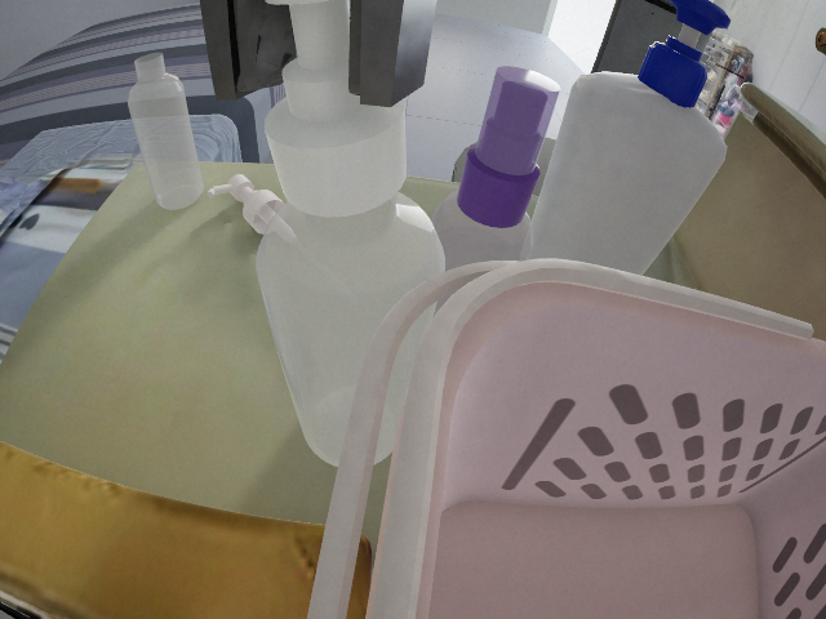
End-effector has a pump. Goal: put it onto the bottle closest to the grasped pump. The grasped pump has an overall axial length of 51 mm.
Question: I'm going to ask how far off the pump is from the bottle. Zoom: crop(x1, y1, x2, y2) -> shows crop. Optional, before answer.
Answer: crop(220, 0, 560, 340)
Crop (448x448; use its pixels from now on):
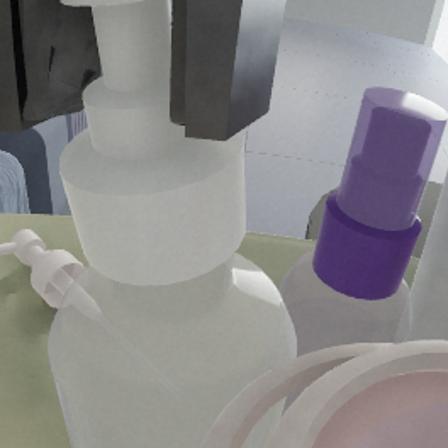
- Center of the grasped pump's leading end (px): [163, 231]
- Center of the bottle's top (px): [173, 277]
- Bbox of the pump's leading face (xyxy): [83, 187, 245, 286]
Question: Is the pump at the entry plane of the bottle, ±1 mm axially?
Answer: No
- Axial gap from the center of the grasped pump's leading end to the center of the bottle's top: 9.7 mm
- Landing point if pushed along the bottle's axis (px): [163, 280]
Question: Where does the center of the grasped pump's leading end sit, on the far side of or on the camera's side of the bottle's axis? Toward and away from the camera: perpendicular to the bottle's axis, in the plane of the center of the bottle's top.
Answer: Camera's side
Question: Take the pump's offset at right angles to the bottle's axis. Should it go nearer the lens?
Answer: No
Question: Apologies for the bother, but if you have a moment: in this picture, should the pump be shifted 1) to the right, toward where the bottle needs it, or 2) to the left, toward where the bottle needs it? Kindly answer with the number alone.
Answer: 1
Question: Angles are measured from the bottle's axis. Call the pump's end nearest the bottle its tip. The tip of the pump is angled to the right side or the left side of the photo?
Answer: It is angled to the right side.
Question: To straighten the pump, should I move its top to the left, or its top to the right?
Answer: Top to the right
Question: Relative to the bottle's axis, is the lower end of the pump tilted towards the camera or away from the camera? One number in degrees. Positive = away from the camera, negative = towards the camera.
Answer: 3
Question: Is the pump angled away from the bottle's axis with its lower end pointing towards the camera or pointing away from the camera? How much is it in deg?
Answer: 3 deg away
